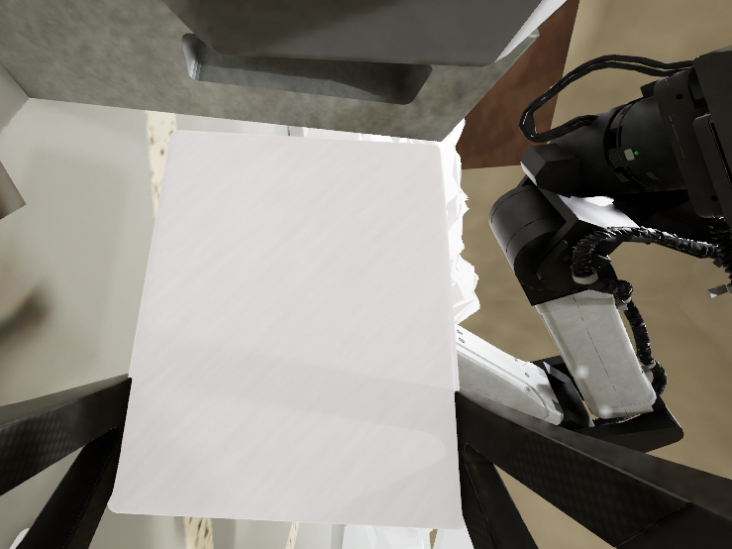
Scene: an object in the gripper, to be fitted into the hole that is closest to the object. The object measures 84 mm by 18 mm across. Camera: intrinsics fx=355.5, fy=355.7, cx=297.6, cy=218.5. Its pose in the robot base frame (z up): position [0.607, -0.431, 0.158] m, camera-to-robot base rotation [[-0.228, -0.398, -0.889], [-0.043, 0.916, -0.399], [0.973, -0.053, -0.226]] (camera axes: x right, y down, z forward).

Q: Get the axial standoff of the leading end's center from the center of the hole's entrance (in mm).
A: 33 mm
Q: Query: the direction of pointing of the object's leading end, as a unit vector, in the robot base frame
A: [0.11, -0.99, 0.03]
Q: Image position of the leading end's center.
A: (305, 147)
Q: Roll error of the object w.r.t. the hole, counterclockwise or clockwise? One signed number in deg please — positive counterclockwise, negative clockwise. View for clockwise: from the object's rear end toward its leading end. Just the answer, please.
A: 6
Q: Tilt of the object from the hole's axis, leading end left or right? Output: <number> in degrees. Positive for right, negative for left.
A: 1
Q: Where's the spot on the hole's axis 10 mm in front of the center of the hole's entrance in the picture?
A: (307, 95)
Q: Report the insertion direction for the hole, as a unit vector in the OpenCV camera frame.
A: [0.03, -0.93, 0.36]
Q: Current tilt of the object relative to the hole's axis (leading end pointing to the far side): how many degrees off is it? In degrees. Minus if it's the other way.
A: -4
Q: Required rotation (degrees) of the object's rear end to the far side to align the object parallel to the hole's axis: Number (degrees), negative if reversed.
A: -4
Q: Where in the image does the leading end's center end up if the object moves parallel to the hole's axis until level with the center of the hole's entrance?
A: (307, 68)
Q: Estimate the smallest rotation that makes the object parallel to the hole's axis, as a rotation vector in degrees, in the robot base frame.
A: [2, 0, -4]
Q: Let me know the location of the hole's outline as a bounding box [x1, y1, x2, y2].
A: [179, 31, 436, 105]
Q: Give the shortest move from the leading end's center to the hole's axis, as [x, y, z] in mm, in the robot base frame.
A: [-2.1, -0.1, -0.4]
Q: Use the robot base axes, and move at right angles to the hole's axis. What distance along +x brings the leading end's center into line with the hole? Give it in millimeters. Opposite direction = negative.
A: -2
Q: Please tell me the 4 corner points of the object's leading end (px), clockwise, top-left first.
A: (170, 126), (442, 141), (422, 165), (186, 152)
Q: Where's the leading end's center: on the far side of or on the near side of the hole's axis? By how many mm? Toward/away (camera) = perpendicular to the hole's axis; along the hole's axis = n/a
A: near side, 2 mm
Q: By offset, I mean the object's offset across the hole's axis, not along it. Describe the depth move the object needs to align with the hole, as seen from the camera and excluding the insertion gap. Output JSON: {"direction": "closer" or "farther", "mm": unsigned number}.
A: {"direction": "farther", "mm": 2}
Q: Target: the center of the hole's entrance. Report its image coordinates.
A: (308, 72)
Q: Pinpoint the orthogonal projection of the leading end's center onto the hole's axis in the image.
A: (305, 151)
